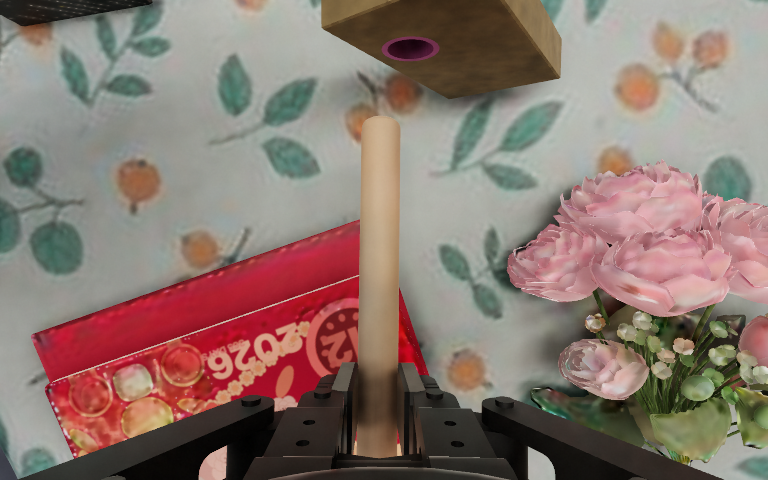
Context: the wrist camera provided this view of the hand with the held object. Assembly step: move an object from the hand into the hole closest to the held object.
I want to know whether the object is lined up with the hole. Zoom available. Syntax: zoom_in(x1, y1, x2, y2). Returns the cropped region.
zoom_in(220, 0, 580, 360)
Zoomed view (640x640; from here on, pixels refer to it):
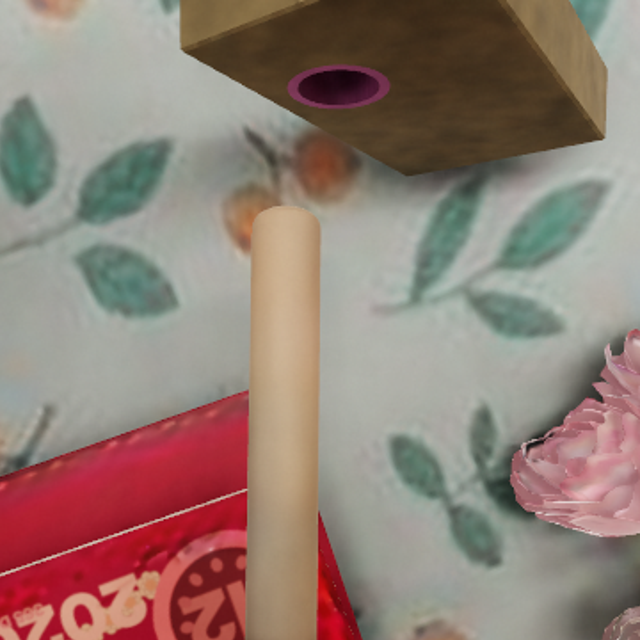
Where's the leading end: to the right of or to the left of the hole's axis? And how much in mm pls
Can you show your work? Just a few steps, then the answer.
Leading end at (286, 210), hole at (338, 88)
Gap along the axis ≈ 30.7 mm
Pushed straight in, it lands at (287, 68)
Its miss has a component of 51.2 px left
Scale that way ≈ 4.4 px/mm
Offset = 51.2 / 4.4 = 11.6 mm
Answer: 11.6 mm left
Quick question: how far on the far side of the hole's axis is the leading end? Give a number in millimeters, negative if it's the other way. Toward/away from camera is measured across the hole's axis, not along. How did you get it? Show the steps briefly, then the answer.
Leading end at (286, 210), hole at (338, 88)
Gap along the axis ≈ 30.7 mm
Pushed straight in, it lands at (287, 68)
Its miss has a component of 20.7 px to the near side
Scale that way ≈ 1.95 px/mm
Offset = 20.7 / 1.95 = 10.6 mm
Answer: -10.6
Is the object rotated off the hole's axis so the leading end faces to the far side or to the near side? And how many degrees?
7° to the far side
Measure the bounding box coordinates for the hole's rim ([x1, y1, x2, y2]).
[297, 69, 379, 105]
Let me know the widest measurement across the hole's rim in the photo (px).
82
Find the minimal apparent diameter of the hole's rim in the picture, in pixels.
35
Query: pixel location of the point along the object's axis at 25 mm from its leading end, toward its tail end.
(285, 321)
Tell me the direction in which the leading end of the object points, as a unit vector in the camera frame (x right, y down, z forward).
[0.01, -1.00, 0.06]
